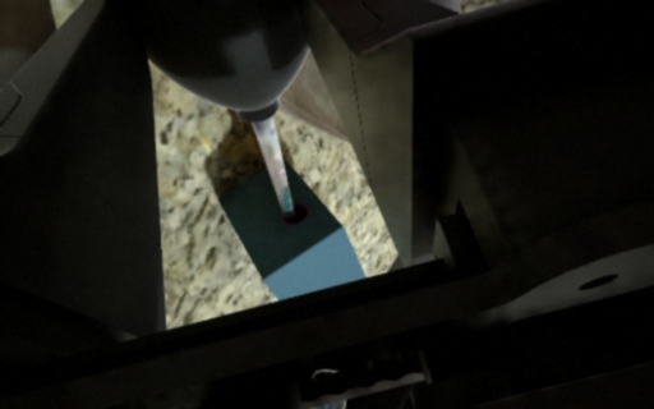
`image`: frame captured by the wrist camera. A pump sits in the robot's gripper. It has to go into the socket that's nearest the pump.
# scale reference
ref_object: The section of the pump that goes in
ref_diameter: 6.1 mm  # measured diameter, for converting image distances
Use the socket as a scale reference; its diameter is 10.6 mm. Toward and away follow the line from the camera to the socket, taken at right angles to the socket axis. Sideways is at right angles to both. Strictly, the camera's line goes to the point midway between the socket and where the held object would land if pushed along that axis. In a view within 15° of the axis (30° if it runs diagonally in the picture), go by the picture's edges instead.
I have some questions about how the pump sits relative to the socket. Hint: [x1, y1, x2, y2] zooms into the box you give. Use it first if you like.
[240, 120, 370, 250]
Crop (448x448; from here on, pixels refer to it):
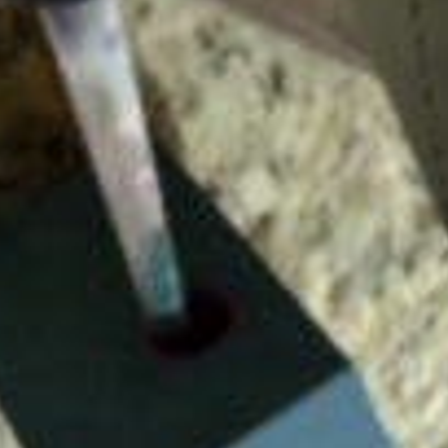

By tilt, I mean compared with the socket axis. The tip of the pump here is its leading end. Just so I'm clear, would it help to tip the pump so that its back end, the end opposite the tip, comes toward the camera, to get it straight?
No

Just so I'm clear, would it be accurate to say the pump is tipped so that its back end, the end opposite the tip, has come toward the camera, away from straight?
Yes
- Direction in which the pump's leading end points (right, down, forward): [0.12, 0.64, 0.75]
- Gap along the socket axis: 0.9 mm
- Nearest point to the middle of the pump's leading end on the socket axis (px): [188, 318]
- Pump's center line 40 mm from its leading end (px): [96, 82]
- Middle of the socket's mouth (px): [190, 323]

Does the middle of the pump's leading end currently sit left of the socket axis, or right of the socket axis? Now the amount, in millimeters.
Left, 2.4 mm

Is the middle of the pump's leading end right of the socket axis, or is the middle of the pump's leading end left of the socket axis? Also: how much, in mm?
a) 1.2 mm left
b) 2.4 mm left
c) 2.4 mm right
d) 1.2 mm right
b
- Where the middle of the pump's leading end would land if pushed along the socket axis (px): [172, 330]
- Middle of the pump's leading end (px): [169, 326]
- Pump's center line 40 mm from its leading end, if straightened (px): [32, 88]

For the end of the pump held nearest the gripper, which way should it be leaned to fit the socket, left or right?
left

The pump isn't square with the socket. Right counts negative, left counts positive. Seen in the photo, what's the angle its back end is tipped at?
-8.6°
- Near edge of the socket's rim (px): [206, 350]
